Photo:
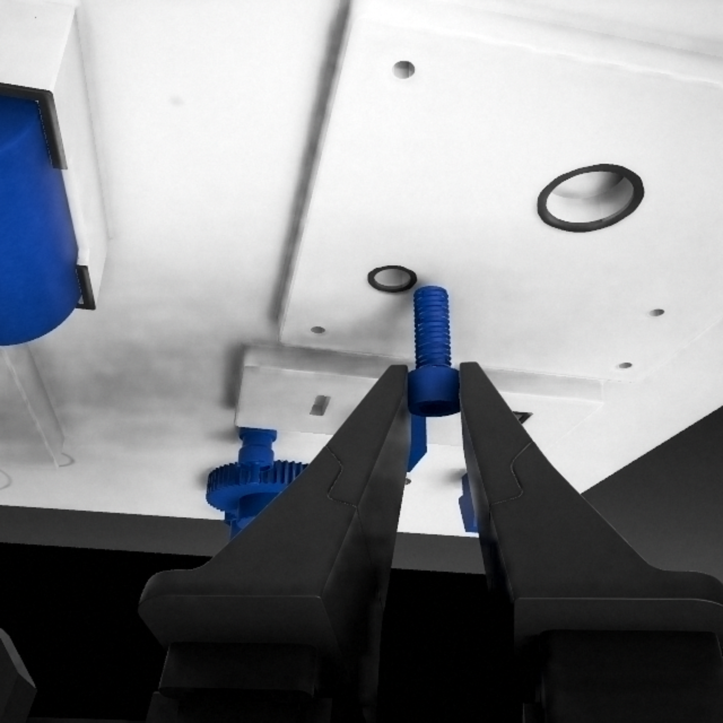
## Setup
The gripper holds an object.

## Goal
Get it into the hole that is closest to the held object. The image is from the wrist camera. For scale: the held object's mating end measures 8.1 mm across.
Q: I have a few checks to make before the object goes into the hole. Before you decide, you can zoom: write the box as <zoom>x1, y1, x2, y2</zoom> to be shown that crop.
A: <zoom>300, 210, 510, 420</zoom>
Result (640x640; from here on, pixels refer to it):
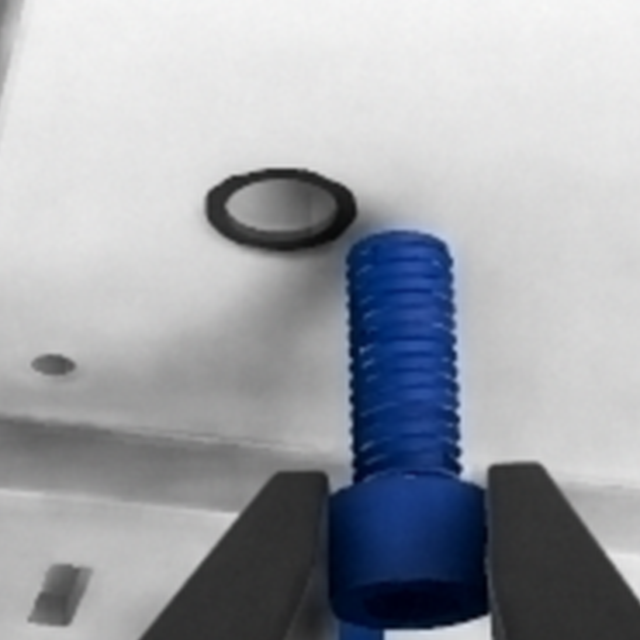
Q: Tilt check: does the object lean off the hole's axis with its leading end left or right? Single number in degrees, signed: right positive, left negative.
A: 0
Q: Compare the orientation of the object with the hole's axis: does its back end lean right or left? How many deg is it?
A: 0°
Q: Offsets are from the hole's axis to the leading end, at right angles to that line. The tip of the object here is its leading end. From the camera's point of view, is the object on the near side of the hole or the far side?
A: The near side.
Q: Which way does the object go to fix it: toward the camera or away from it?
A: Away from the camera, 0.8 mm.
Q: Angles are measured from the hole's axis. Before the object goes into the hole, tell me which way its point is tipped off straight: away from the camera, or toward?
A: Toward
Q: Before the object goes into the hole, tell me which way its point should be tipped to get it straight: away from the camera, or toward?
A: Away
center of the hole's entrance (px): (281, 210)
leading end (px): (399, 254)
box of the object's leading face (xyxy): [345, 230, 452, 277]
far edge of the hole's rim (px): (283, 240)
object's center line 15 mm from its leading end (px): (405, 436)
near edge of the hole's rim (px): (279, 178)
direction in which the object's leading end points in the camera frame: [0.00, -0.93, 0.36]
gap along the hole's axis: 4.8 mm
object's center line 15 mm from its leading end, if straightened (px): (404, 427)
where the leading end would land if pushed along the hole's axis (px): (397, 201)
